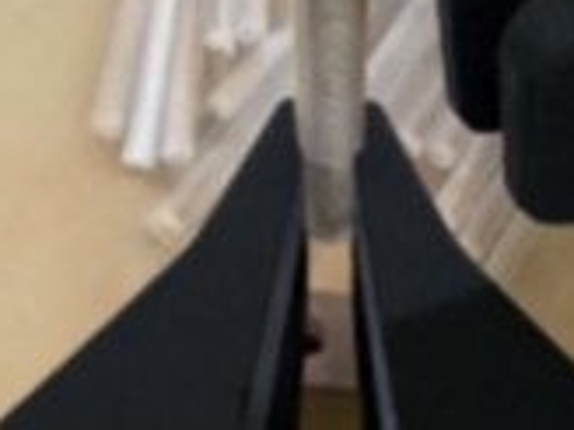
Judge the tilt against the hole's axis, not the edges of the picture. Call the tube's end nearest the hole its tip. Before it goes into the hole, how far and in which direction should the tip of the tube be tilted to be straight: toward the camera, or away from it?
10° toward the camera
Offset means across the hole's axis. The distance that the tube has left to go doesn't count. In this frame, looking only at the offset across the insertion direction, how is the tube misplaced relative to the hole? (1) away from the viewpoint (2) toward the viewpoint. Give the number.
2
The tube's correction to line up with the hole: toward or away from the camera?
Away
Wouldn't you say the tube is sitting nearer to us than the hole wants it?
Yes
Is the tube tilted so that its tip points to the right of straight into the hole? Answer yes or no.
yes
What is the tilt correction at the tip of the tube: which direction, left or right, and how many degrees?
Left, 3°
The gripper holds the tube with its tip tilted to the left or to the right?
The tip is tilted to the right.
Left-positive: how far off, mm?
-2.8 mm
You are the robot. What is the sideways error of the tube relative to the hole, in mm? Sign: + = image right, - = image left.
+2.8 mm
